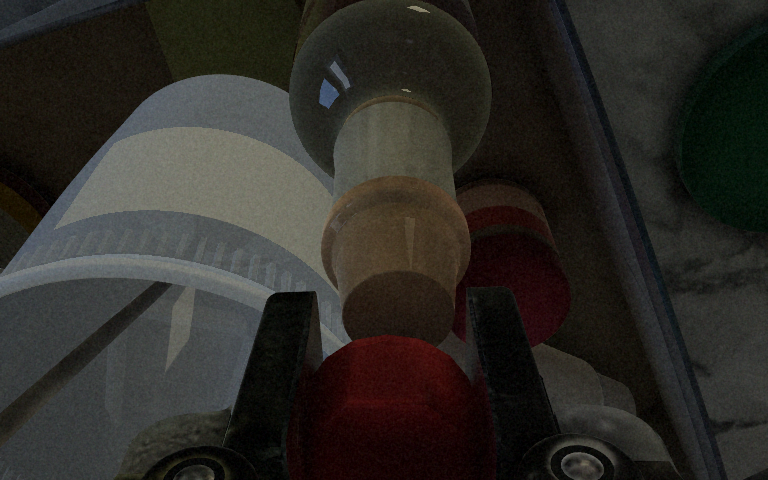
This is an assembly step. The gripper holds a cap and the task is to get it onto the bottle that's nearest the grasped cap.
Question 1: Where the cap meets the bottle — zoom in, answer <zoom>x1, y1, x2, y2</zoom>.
<zoom>210, 170, 520, 480</zoom>
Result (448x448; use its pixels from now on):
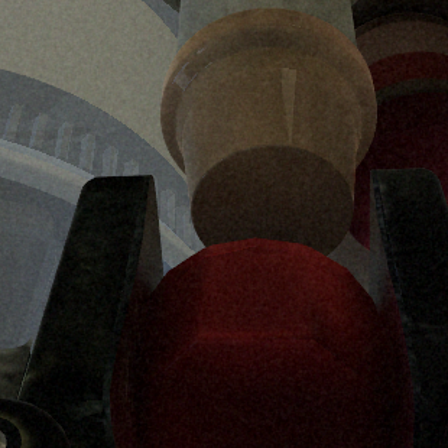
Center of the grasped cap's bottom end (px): [260, 343]
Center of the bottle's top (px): [272, 212]
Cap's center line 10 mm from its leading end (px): [260, 411]
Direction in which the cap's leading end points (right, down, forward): [0.00, -0.41, 0.91]
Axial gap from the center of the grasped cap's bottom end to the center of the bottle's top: 17.3 mm
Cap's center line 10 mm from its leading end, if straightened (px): [262, 422]
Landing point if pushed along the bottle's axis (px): [257, 231]
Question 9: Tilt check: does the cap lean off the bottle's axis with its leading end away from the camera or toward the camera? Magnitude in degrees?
Away, 8°
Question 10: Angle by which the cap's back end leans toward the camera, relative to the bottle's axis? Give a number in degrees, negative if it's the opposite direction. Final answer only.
8
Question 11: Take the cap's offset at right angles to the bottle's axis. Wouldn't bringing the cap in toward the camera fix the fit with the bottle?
Yes
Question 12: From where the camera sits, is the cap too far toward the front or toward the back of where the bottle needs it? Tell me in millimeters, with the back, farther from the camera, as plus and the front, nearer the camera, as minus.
+2.6 mm
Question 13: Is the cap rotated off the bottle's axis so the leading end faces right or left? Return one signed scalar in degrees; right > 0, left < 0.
1
